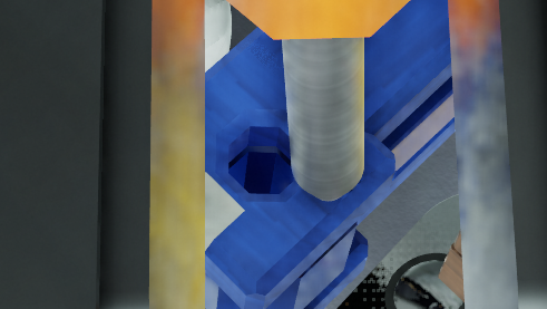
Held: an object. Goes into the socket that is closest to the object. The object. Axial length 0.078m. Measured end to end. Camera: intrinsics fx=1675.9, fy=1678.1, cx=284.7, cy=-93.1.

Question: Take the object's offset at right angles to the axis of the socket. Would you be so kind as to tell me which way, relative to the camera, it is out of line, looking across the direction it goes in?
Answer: Toward the camera
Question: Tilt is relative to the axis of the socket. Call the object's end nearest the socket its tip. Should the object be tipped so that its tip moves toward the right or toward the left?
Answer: Its tip should move toward the left.
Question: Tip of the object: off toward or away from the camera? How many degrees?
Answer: Toward, 4°
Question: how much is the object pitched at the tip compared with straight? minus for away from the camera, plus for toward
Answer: +4°
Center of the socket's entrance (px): (264, 155)
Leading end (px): (328, 186)
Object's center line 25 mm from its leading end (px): (322, 30)
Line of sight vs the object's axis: 26°
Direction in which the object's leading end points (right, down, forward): [0.04, 0.58, 0.81]
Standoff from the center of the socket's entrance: 8.2 mm
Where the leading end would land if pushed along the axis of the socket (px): (319, 220)
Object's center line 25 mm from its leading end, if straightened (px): (361, 58)
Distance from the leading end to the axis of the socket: 7.8 mm
